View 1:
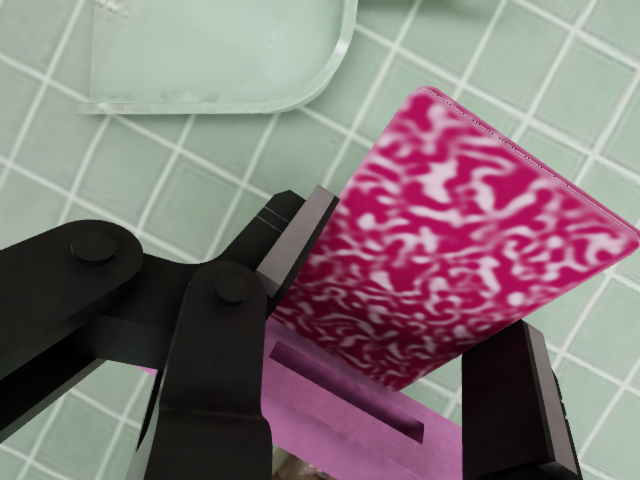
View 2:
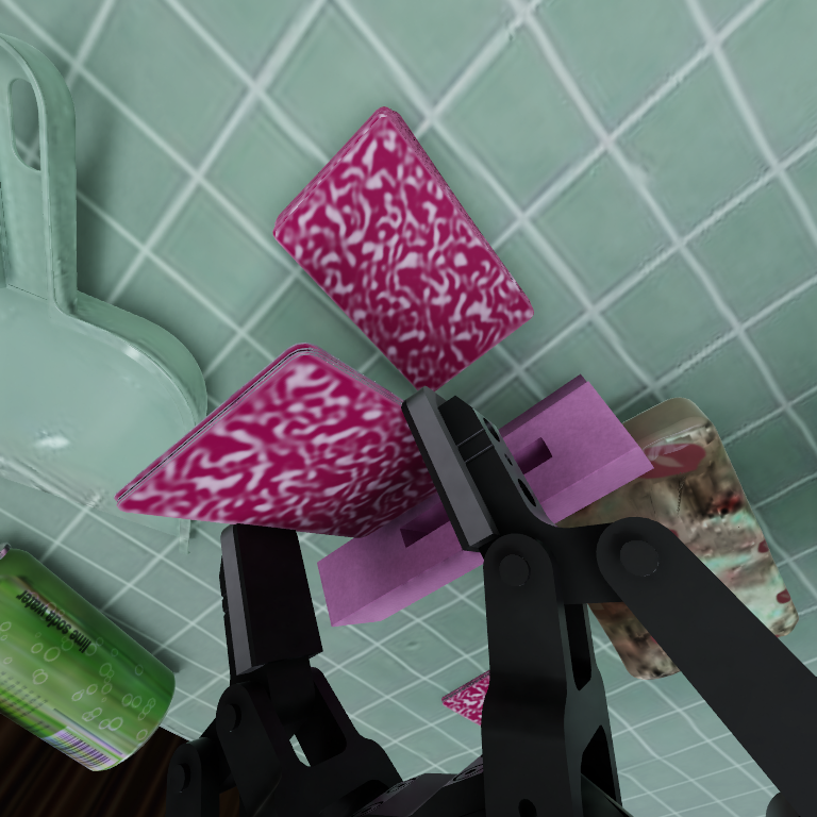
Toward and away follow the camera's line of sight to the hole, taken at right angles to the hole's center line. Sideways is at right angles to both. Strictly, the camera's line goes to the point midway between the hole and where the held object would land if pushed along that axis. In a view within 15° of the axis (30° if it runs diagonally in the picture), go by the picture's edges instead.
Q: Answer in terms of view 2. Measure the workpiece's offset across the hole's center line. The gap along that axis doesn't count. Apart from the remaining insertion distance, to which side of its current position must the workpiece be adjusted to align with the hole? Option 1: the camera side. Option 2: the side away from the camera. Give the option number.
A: 1

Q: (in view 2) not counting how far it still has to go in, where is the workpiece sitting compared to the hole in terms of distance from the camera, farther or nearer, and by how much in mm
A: farther, 13.8 mm

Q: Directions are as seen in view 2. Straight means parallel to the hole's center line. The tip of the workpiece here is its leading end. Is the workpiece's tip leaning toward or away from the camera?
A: It's leaning away from the camera.

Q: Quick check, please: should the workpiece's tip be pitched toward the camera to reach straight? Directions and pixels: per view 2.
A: Yes

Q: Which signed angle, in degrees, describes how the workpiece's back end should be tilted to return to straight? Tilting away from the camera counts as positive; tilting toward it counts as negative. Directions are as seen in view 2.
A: +4°

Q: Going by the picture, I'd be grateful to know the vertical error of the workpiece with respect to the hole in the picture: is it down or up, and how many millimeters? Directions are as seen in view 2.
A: Down, 5.4 mm

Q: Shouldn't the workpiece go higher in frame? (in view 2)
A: Yes

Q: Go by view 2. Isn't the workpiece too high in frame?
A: No
